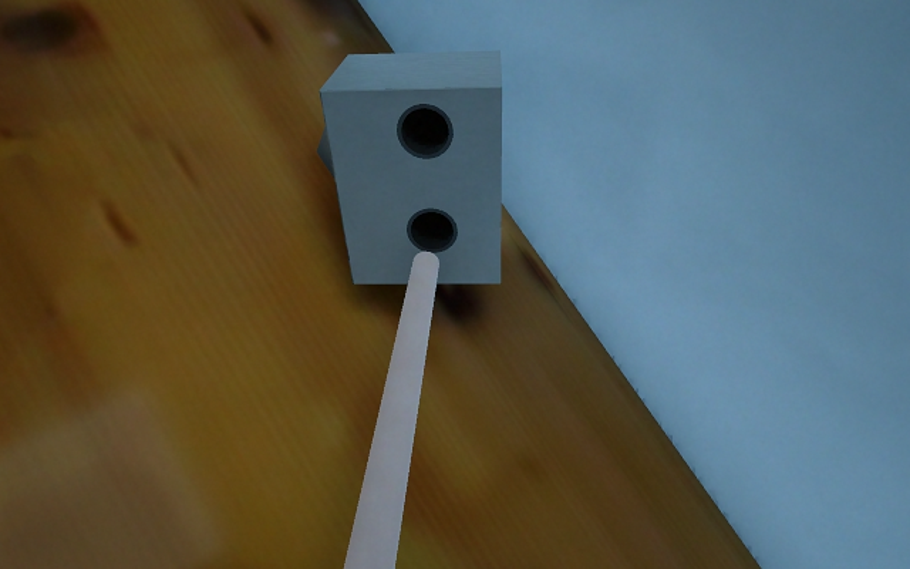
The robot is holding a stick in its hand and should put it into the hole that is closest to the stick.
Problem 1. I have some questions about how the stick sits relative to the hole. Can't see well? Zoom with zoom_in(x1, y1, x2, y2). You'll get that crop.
zoom_in(330, 130, 510, 310)
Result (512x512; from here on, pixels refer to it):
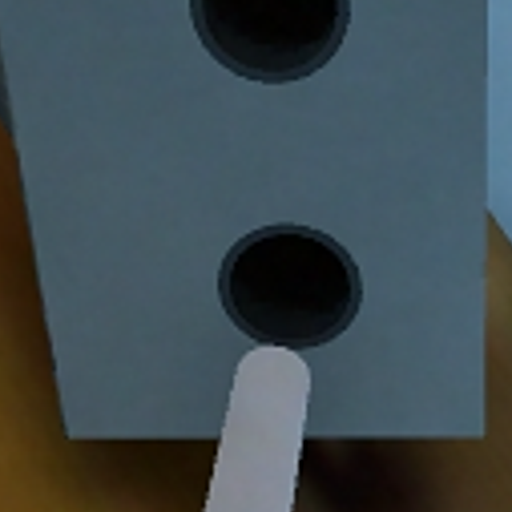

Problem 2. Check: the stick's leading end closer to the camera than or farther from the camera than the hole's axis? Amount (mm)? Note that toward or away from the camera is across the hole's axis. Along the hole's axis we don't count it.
2 mm closer

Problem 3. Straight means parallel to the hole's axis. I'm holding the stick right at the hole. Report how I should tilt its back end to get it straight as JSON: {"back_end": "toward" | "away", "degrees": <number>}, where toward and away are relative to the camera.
{"back_end": "away", "degrees": 4}

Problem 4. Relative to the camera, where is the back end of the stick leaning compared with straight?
Toward the camera

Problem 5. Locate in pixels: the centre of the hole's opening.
(289, 288)

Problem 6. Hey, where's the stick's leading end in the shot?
(273, 376)

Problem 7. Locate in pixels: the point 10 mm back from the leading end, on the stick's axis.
(263, 429)

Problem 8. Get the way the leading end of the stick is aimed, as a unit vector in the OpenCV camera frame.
[0.05, -0.53, 0.85]

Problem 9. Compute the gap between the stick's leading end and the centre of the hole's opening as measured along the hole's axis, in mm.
21

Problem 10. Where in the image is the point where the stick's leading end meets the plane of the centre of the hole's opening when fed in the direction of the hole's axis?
(291, 271)
